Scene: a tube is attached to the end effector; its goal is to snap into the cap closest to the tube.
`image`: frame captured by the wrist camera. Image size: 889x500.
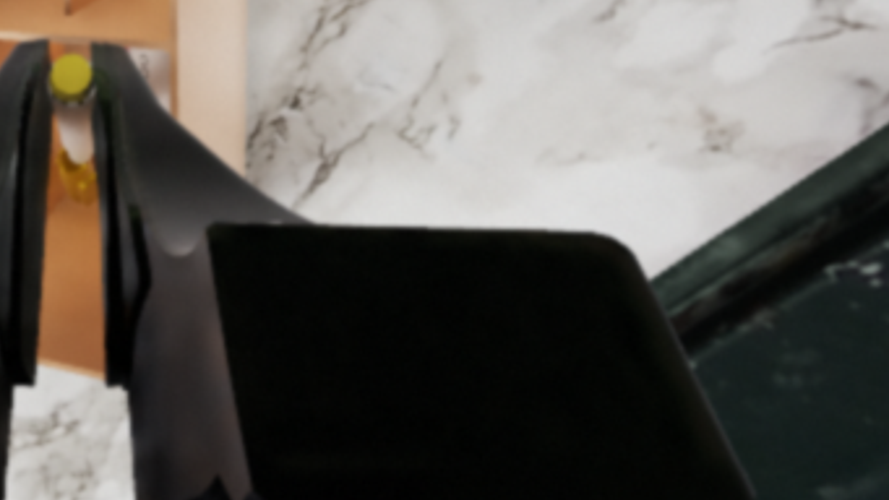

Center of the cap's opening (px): (73, 158)
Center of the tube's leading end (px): (80, 151)
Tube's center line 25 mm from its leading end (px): (79, 138)
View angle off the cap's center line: 21°
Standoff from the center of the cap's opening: 0.005 m
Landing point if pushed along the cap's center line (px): (82, 156)

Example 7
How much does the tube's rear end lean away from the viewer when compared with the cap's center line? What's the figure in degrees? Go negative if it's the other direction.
-14

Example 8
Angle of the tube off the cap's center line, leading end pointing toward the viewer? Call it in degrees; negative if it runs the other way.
-14

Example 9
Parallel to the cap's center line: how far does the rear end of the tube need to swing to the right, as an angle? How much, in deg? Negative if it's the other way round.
-1
